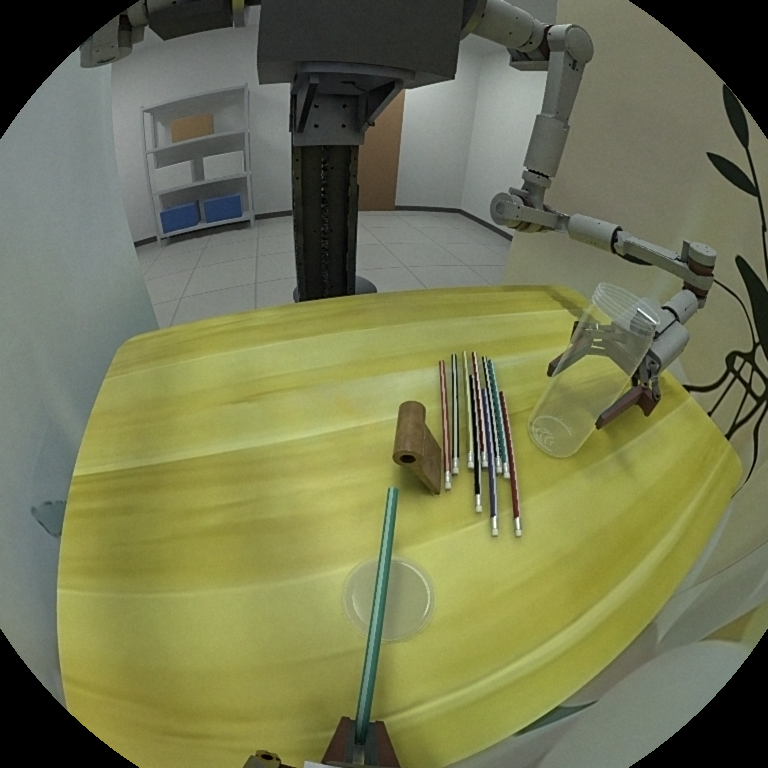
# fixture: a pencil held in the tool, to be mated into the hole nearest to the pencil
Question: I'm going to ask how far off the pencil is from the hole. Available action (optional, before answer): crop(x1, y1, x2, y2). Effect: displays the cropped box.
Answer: crop(330, 410, 450, 530)
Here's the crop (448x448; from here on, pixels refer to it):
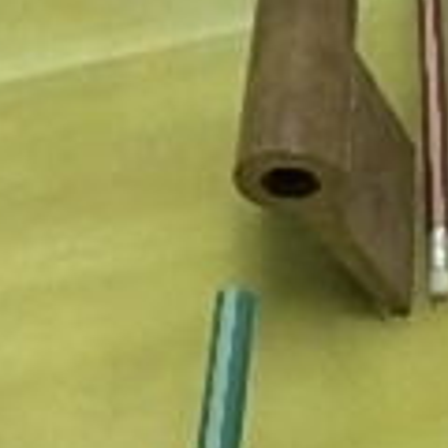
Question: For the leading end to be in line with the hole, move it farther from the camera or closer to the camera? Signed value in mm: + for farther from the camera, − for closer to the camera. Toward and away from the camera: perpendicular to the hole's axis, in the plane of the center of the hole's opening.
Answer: 8.5
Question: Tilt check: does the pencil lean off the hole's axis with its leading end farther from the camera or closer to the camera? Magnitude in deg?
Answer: 3° farther
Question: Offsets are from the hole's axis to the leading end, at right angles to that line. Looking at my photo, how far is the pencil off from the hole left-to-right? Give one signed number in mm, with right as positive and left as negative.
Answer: -7.7 mm
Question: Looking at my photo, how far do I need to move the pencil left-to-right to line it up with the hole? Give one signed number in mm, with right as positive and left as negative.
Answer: +7.7 mm
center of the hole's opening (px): (289, 183)
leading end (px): (236, 297)
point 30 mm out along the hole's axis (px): (276, 313)
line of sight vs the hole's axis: 57°
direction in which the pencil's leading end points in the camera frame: [0.11, -0.64, 0.76]
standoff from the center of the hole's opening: 31.9 mm
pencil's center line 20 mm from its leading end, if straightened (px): (223, 396)
